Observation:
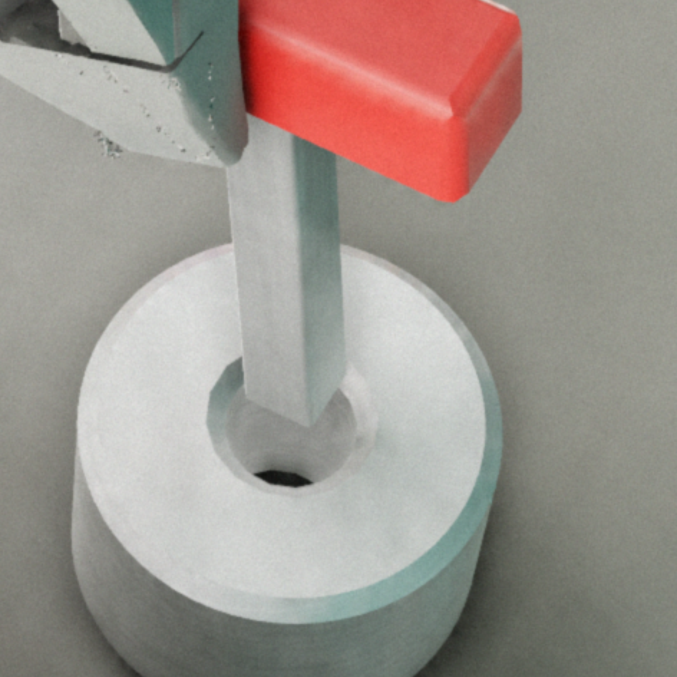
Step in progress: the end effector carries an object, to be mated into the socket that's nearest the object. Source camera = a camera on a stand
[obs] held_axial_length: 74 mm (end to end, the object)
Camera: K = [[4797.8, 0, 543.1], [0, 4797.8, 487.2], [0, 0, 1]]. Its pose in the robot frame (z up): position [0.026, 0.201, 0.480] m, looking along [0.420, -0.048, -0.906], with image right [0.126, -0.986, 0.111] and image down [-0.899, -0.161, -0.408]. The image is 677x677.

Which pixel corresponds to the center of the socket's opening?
(292, 418)
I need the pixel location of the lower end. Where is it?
(296, 386)
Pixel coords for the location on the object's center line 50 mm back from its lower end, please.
(277, 112)
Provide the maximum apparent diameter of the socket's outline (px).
159 px
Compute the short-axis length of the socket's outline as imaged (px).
143 px
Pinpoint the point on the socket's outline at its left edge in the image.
(212, 406)
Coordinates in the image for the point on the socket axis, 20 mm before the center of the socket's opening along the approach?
(305, 333)
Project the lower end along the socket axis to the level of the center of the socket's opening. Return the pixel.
(293, 405)
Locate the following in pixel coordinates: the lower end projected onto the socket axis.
(295, 400)
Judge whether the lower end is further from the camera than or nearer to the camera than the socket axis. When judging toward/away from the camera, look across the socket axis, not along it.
further
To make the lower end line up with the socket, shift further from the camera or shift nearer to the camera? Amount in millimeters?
nearer, 2 mm
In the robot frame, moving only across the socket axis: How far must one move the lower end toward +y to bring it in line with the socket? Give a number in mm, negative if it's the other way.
0
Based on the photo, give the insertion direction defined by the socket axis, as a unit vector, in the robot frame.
[0.00, 0.00, -1.00]
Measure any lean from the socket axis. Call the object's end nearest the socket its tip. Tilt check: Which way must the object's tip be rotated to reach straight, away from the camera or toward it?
The tip must be rotated 5° away from the camera.
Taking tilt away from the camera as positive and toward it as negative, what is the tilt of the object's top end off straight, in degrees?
+5°
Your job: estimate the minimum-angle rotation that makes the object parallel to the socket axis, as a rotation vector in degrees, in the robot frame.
[6, -4, 0]
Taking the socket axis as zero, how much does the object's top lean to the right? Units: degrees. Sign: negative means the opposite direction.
-6
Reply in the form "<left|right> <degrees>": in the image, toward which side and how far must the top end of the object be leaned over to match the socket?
right 6
